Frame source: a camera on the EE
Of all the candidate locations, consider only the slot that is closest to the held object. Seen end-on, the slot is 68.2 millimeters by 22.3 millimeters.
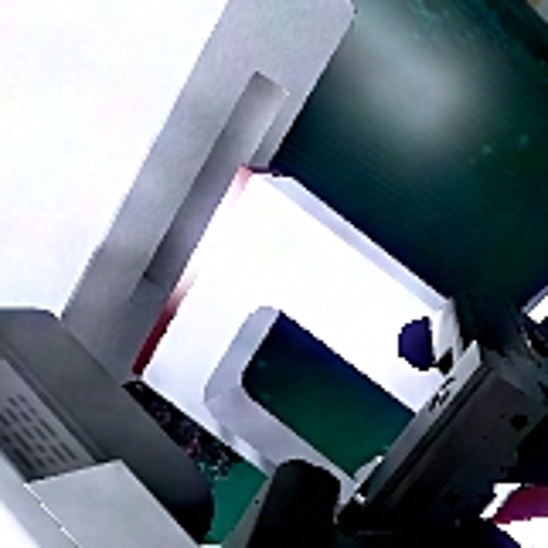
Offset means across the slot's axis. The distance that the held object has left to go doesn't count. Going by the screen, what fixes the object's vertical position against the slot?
Bring it higher

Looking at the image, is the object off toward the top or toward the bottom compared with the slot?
It's off toward the bottom of the image.

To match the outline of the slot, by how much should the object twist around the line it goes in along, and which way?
Clockwise, 5°.

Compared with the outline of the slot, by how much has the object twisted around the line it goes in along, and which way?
Anticlockwise, 5°.

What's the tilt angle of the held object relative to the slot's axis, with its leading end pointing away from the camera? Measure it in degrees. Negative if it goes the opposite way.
1
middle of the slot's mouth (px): (208, 197)
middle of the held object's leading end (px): (202, 272)
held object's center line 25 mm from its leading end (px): (274, 329)
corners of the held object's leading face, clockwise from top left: (241, 164), (276, 169), (171, 356), (130, 370)
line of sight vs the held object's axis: 68°
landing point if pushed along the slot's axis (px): (172, 249)
